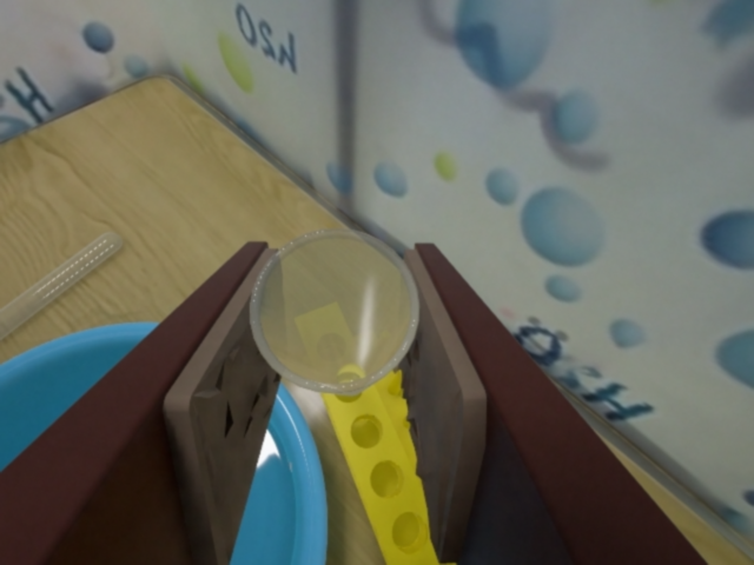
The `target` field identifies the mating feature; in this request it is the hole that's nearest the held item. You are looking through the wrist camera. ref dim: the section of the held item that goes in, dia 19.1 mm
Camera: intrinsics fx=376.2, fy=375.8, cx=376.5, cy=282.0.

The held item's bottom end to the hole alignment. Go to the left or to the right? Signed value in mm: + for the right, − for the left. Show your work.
Lower end at [351, 379], hole at [348, 386]
Gap along the axis ≈ 32.9 mm
Pushed straight in, it lands at [350, 390]
Its miss has a component of 2.5 px to the right
Scale that way ≈ 1.43 px/mm
Offset = 2.5 / 1.43 = 1.7 mm
Answer: -1.7
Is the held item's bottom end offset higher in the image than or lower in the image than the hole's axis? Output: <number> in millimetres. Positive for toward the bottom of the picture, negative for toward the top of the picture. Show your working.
Lower end at [351, 379], hole at [348, 386]
Gap along the axis ≈ 32.9 mm
Pushed straight in, it lands at [350, 390]
Its miss has a component of 3.7 px toward the bottom of the picture
Scale that way ≈ 1.45 px/mm
Offset = 3.7 / 1.45 = 2.6 mm
Answer: 2.6
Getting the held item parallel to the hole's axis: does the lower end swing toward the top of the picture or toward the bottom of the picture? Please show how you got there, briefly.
Lower end at [351, 379]
50 mm back along its center line: [350, 375]
If it were straight, that would be at [353, 356]
The difference has a component of 18.5 px toward the bottom of the picture
At about 1.97 px/mm, that's 18.5 / 1.97 = 9.4 mm
Its tail end leans asin(9.4 / 50) = 11° that way, so its lower end points toward the top of the picture
Answer: down
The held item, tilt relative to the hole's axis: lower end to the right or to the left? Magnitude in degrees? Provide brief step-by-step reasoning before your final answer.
Lower end at [351, 379]
50 mm back along its center line: [350, 375]
If it were straight, that would be at [353, 356]
The difference has a component of 2.4 px to the left
At about 2.0 px/mm, that's 2.4 / 2.0 = 1.2 mm
Its tail end leans asin(1.2 / 50) = 1° that way, so its lower end points to the right
Answer: right, 1°
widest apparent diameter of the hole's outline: 32 px
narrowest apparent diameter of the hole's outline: 31 px
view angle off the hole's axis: 12°
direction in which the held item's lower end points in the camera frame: [-0.05, 0.29, 0.96]
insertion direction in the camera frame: [-0.08, 0.46, 0.88]
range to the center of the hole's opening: 27.5 cm
